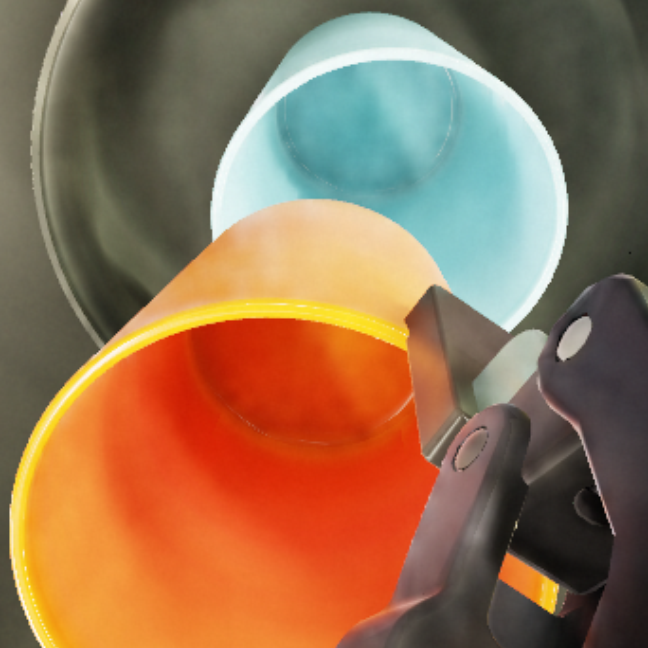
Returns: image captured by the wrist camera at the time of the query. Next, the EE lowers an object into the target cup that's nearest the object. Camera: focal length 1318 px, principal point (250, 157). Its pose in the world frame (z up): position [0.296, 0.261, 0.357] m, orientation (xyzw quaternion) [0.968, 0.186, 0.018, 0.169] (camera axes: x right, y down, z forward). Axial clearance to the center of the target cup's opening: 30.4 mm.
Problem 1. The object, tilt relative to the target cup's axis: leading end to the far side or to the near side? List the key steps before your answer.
Leading end at (317, 326)
50 mm back along its center line: (297, 445)
If it were straight, that would be at (323, 463)
The difference has a component of 19.7 px to the near side
At about 5.27 px/mm, that's 19.7 / 5.27 = 3.7 mm
Its tail end leans asin(3.7 / 50) = 4° that way, so its leading end points to the far side
Answer: Far side

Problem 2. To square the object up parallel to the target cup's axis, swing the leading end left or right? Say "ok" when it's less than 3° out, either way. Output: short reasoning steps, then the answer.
Leading end at (317, 326)
50 mm back along its center line: (297, 445)
If it were straight, that would be at (323, 463)
The difference has a component of 23.4 px left
At about 6.05 px/mm, that's 23.4 / 6.05 = 3.9 mm
Its tail end leans asin(3.9 / 50) = 4° that way, so its leading end points right
Answer: Left

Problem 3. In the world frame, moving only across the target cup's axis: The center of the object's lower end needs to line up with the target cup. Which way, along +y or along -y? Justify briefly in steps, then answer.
Move right ≈ 17.3 mm, along [0.88, 0.48, 0.00]
Move to the far side ≈ -8.6 mm, along [0.48, -0.88, 0.00]
y: 17.3 × 0.48 + -8.6 × -0.88 = 15.9 mm
Answer: +y

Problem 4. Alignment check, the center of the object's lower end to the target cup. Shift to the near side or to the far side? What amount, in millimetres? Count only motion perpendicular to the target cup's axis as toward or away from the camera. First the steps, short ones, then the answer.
Leading end at (317, 326), target cup at (388, 220)
Gap along the axis ≈ 30.4 mm
Pushed straight in, it lands at (314, 264)
Its miss has a component of 35.6 px to the far side
Scale that way ≈ 4.16 px/mm
Offset = 35.6 / 4.16 = 8.6 mm
Answer: Near side, 8.6 mm

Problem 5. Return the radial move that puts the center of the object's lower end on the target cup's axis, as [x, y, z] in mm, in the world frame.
[11.1, 15.8, 0.0]

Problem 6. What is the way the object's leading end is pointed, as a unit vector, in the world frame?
[0.10, -0.03, -0.99]

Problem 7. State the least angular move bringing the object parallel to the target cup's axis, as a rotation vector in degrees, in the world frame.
[2, 6, 0]
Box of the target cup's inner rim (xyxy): [221, 59, 555, 369]
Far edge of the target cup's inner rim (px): (403, 368)
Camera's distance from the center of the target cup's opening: 29.2 cm
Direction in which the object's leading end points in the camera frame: [0.11, -0.27, 0.96]
